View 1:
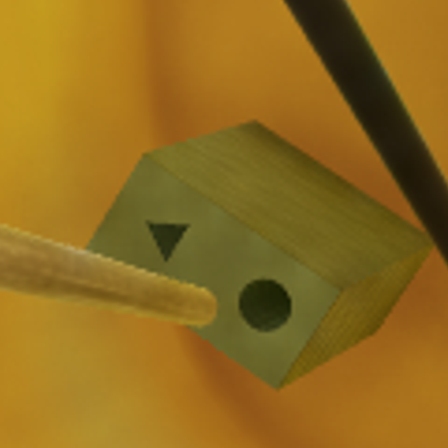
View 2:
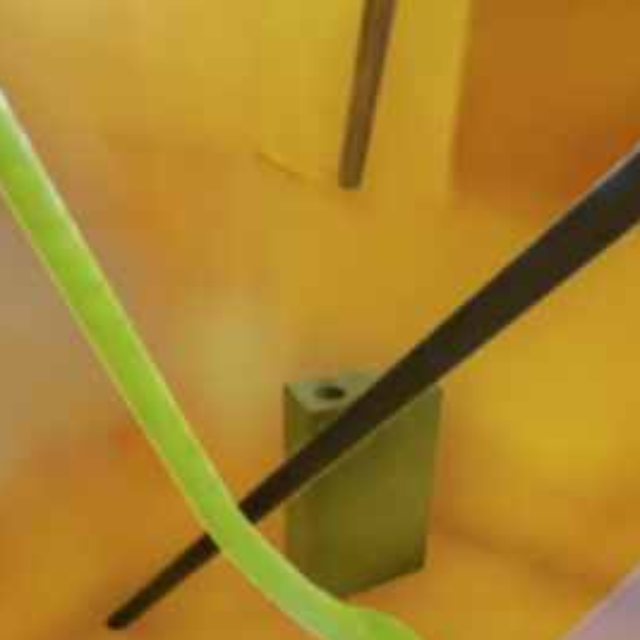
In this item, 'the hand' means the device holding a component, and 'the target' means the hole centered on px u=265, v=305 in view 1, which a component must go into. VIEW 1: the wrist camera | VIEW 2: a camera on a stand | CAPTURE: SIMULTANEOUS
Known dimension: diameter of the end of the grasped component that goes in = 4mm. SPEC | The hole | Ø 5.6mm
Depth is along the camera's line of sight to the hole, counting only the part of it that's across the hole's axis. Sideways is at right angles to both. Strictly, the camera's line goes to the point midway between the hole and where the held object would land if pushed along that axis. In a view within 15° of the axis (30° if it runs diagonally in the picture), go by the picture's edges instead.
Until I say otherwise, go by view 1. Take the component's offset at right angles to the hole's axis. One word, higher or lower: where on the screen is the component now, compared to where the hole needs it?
higher

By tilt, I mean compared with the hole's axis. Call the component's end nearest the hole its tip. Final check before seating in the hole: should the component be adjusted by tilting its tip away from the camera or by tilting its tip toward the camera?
It should be adjusted by tilting its tip 9° toward the camera.

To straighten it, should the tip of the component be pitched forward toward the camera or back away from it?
The tip should be pitched forward toward the camera.

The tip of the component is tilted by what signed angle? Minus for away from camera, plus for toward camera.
-9°

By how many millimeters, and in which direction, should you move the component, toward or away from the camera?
5.9 mm away from the camera

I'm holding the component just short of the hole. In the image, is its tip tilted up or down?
Down

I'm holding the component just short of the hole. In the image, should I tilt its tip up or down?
Up
